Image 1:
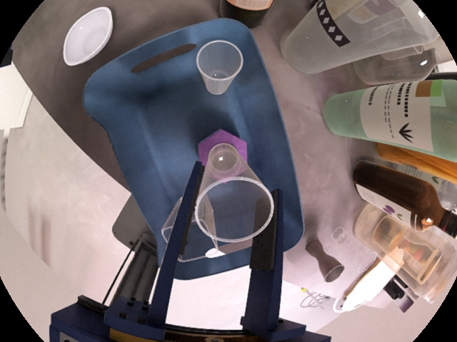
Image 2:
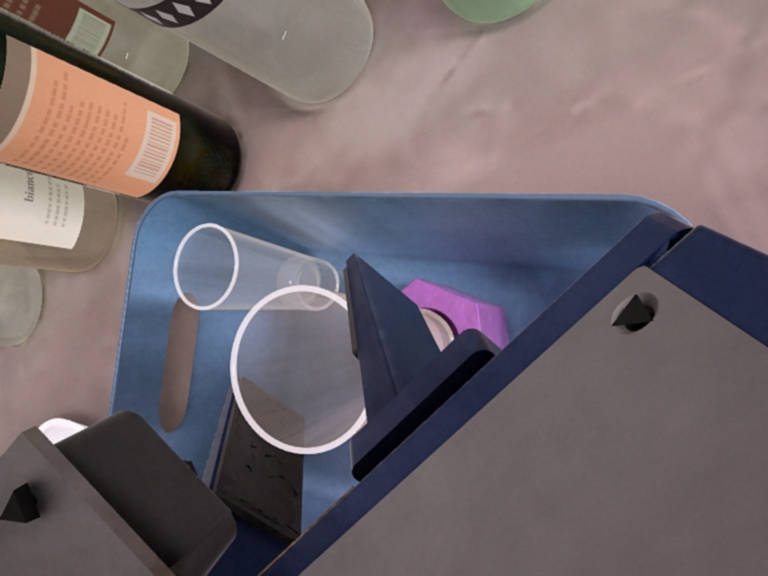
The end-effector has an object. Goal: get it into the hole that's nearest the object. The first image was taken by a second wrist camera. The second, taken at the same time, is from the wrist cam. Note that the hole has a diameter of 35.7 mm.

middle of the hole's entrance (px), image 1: [223, 157]
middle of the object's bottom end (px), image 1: [223, 157]
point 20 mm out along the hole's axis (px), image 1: [224, 160]
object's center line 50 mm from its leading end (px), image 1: [227, 175]
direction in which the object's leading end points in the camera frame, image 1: [-0.09, -0.37, 0.92]
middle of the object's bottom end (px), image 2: [418, 346]
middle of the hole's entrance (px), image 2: [423, 346]
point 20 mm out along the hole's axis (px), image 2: [403, 346]
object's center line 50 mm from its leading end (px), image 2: [375, 354]
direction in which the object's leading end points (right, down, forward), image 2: [0.37, 0.04, 0.93]
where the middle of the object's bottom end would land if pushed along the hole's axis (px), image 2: [423, 346]
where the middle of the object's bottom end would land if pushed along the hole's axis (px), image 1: [223, 157]

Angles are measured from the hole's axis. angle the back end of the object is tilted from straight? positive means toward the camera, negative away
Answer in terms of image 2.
+7°

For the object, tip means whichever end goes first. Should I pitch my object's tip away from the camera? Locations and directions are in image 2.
No.

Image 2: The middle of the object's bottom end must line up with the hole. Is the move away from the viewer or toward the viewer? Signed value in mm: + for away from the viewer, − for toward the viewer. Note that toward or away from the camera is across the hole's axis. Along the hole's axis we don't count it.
0

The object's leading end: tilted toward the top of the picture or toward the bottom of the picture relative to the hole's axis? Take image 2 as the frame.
up

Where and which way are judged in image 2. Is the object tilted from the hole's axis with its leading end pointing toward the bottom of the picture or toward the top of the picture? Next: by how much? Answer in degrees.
up, 3°
